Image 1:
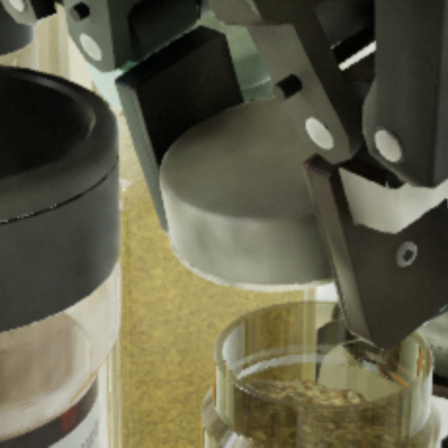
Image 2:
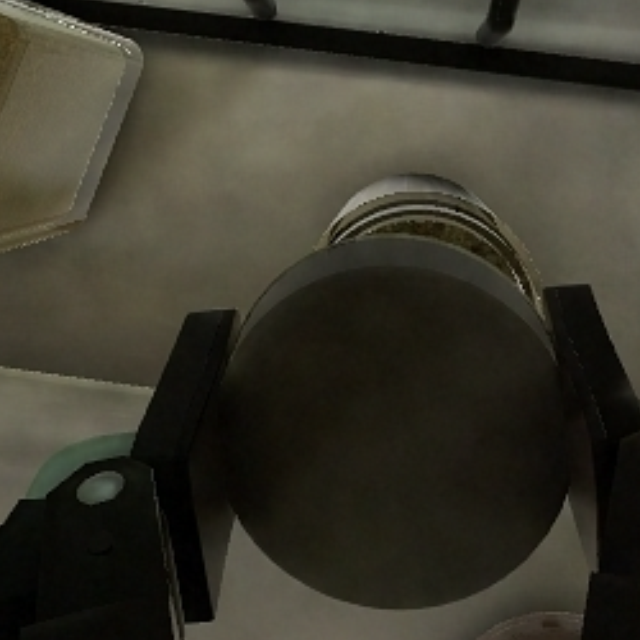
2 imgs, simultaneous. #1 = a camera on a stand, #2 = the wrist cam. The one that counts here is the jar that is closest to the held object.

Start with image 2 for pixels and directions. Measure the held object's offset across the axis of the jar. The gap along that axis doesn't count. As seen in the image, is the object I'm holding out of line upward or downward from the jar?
downward
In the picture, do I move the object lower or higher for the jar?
Move it higher in the picture.
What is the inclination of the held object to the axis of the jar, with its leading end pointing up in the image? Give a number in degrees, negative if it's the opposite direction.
11
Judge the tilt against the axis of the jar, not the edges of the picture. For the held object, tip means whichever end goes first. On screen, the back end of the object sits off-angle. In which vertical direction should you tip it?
Up
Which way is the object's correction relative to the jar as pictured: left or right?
Right
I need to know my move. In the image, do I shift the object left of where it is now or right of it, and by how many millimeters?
Right of it, 4 mm
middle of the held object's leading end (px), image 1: (297, 218)
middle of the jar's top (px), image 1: (322, 351)
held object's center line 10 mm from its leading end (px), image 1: (289, 169)
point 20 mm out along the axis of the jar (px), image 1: (326, 250)
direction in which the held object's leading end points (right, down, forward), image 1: [0.16, 0.89, 0.43]
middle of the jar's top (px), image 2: (421, 333)
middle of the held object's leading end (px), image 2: (394, 394)
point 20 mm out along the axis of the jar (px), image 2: (423, 361)
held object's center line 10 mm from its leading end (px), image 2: (393, 430)
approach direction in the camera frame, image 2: [0.06, 0.08, 0.99]
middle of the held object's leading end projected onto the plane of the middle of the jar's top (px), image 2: (395, 354)
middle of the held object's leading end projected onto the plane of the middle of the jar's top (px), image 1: (294, 346)
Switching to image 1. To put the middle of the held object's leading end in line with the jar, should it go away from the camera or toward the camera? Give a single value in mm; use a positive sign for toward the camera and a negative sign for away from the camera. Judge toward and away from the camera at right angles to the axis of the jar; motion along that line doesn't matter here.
1
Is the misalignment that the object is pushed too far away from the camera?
Yes
